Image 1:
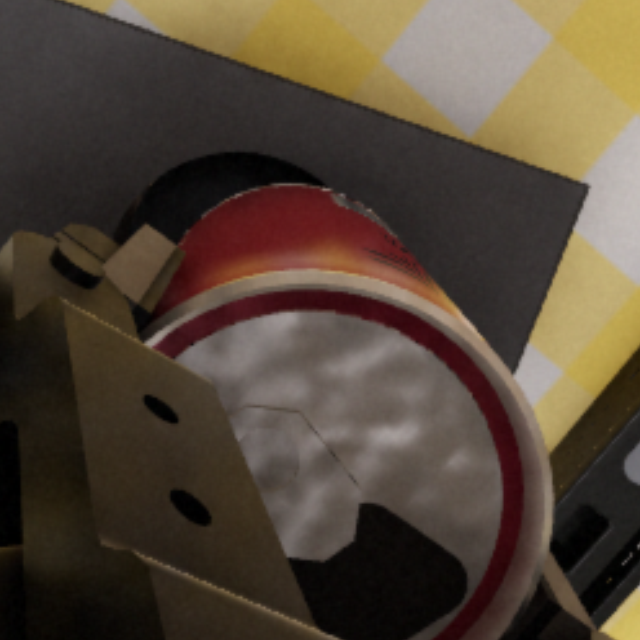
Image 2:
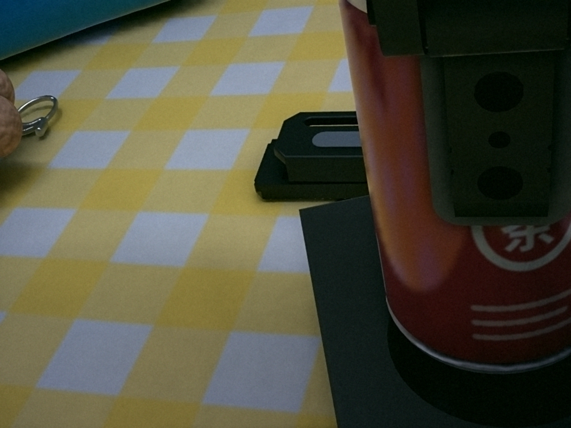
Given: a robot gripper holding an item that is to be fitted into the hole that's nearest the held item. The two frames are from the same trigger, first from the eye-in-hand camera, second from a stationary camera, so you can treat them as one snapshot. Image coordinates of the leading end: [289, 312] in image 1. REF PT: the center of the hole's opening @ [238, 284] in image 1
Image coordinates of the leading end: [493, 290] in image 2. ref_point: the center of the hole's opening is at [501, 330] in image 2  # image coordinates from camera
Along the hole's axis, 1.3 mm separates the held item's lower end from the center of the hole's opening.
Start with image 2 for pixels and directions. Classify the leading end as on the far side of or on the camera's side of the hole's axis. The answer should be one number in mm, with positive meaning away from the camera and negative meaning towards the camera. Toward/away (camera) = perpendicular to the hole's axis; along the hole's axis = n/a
11
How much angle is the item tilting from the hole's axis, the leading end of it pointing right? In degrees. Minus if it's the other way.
1
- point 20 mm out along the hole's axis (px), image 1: [233, 310]
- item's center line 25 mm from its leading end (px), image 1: [292, 348]
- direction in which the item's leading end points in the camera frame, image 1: [-0.02, -0.15, 0.99]
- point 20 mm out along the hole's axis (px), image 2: [500, 267]
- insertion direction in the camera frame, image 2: [0.18, 0.75, 0.63]
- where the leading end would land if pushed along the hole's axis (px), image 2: [493, 293]
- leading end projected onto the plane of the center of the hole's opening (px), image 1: [289, 310]
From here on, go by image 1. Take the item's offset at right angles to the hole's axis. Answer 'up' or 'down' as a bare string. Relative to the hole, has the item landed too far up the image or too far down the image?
down
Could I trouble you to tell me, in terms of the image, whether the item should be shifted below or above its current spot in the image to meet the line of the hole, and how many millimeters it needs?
Above, 5 mm
